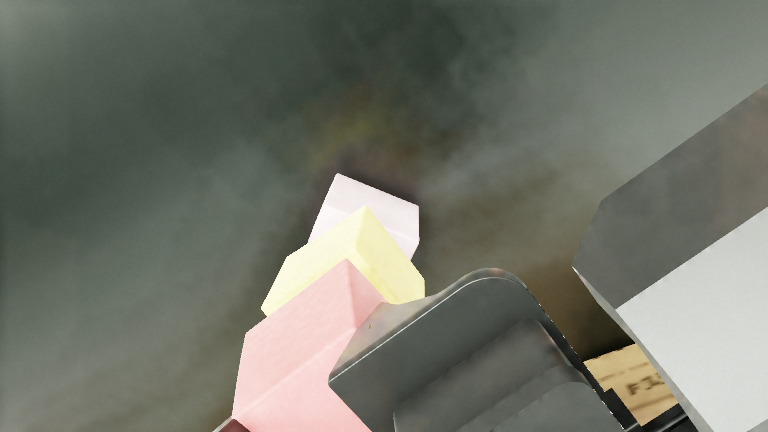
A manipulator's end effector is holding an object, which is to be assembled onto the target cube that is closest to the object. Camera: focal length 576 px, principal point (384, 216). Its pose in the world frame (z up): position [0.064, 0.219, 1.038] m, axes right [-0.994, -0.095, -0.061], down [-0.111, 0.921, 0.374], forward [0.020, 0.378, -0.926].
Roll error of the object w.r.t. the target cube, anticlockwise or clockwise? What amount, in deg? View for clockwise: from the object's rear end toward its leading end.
Anticlockwise, 2°
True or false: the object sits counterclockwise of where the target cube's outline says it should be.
True.
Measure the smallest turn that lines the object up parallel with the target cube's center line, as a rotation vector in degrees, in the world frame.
[-2, 11, 0]
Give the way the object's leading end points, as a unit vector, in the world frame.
[0.18, 0.03, -0.98]
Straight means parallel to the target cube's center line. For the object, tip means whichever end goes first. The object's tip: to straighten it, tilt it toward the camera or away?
Toward, by 3°.
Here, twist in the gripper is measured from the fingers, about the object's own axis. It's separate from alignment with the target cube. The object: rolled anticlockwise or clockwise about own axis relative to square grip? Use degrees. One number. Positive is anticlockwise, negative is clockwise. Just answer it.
1
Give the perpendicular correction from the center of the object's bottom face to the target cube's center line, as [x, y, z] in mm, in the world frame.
[-0.4, 0.2, 0.0]
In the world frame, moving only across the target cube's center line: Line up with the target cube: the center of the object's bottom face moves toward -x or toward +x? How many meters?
-x, 0.0004 m
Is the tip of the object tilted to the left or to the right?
The tip is tilted to the left.
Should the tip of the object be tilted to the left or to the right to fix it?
The tip should be tilted to the right.
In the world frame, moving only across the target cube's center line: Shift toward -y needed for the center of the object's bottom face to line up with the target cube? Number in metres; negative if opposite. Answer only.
-0.0002
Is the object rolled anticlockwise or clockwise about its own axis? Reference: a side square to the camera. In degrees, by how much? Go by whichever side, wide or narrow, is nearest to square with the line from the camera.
Anticlockwise, 35°
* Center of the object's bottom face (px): (337, 337)
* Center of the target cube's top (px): (342, 323)
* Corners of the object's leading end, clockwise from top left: (244, 331), (346, 254), (426, 342), (329, 411)
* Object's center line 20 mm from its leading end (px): (341, 382)
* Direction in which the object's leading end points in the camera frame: [-0.12, -0.36, 0.92]
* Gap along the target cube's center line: 0.0073 m
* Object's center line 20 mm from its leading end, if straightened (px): (326, 383)
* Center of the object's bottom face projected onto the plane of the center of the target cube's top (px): (341, 322)
